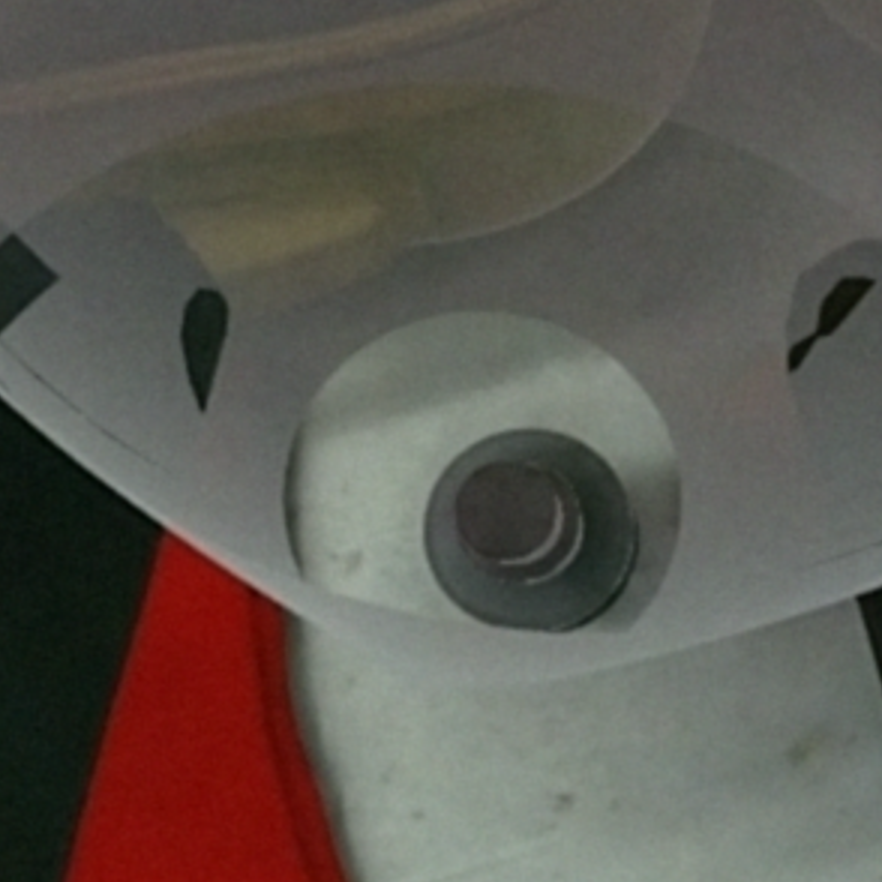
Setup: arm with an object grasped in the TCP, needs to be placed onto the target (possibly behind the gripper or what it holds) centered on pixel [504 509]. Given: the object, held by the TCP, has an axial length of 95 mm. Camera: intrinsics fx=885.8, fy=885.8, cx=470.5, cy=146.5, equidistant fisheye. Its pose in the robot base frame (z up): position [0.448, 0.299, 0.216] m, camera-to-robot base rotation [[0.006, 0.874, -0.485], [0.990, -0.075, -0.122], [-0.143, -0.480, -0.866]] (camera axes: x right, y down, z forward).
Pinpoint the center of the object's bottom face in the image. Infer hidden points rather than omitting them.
(483, 491)
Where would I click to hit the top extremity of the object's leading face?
(482, 311)
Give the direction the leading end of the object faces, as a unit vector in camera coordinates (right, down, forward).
[-0.02, 0.58, 0.81]
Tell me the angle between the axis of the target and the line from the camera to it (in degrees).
8.2
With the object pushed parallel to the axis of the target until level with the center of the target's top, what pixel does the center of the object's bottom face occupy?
(505, 510)
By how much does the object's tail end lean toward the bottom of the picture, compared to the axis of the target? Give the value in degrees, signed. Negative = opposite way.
-6.8
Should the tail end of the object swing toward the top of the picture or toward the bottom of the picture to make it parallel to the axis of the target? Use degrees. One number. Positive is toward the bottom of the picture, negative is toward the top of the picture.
6.8
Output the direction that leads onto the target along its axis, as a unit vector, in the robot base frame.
[0.00, 0.00, -1.00]
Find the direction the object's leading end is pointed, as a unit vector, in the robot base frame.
[0.12, -0.17, -0.98]
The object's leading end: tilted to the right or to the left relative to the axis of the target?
Left
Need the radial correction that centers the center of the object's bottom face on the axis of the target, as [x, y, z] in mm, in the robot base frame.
[-0.1, -0.2, 0.0]
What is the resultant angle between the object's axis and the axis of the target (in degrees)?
11.8
